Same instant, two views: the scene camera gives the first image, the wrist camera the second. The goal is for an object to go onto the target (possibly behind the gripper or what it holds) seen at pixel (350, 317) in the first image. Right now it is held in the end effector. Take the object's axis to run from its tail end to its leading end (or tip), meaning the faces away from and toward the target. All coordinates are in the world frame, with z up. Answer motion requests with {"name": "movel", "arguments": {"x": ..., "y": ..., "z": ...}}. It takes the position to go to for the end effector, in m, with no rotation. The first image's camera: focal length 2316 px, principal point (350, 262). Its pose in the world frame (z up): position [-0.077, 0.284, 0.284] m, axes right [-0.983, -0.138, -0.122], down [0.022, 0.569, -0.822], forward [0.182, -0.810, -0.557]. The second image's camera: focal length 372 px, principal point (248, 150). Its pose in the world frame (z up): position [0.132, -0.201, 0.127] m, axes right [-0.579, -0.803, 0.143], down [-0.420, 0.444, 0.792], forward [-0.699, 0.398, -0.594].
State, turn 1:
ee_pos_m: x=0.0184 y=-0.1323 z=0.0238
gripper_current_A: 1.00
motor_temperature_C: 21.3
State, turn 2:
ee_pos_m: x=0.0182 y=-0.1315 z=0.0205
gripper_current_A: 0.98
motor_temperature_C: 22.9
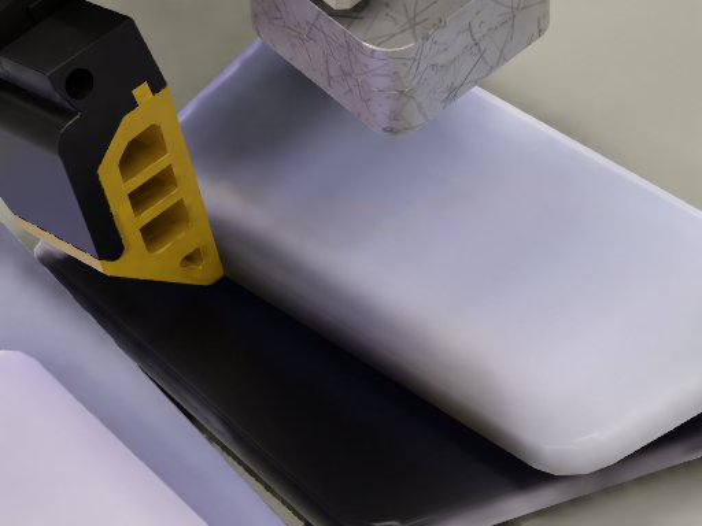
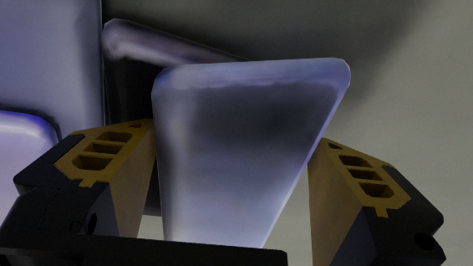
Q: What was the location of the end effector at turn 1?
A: x=0.0184 y=-0.1323 z=0.0238
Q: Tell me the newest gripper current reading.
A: 0.98 A
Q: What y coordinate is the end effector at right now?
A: -0.1315
